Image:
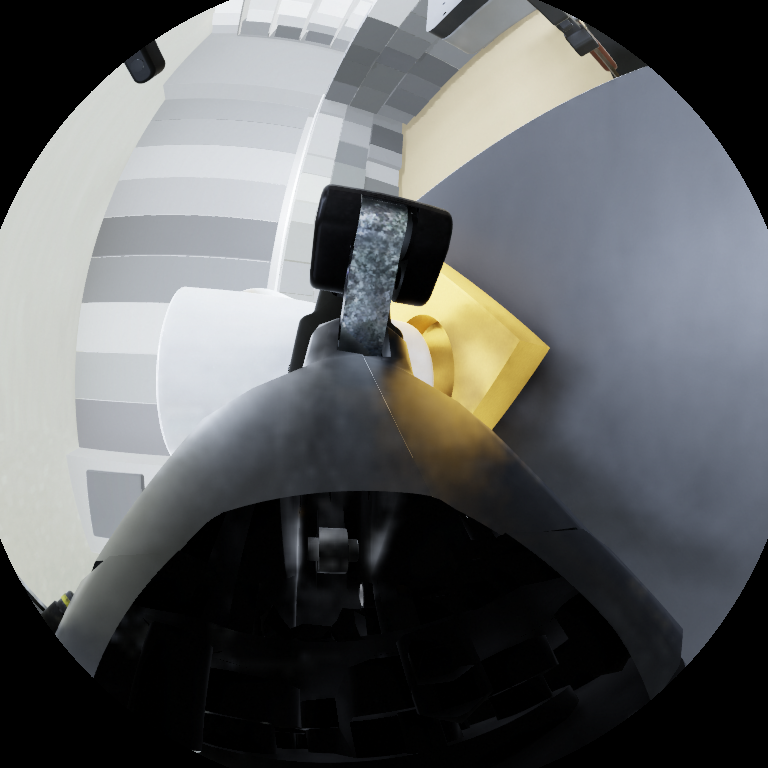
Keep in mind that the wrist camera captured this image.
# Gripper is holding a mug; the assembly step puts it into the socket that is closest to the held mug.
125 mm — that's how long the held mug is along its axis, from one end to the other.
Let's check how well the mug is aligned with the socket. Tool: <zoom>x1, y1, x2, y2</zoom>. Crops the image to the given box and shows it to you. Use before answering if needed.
<zoom>70, 120, 530, 580</zoom>
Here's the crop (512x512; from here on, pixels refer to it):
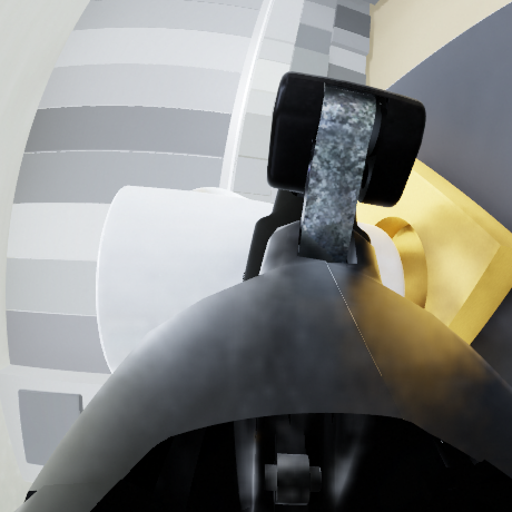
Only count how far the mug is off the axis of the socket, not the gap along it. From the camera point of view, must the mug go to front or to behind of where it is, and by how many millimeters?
To front, 3.5 mm
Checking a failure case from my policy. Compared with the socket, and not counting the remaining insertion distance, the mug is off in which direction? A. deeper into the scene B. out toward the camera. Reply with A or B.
A
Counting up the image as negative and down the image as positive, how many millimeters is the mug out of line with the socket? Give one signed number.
+3.5 mm
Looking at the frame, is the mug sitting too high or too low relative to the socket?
Too low
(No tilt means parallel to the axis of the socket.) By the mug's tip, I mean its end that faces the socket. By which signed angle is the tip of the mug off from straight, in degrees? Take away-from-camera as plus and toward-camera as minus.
+3°
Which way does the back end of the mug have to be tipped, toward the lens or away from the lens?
Away from the lens
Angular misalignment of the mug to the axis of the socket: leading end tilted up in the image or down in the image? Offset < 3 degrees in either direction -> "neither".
neither
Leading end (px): (367, 289)
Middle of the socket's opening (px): (384, 283)
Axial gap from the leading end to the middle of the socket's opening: 8.7 mm
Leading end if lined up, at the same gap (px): (370, 282)
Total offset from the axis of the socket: 5.0 mm
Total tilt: 3 degrees
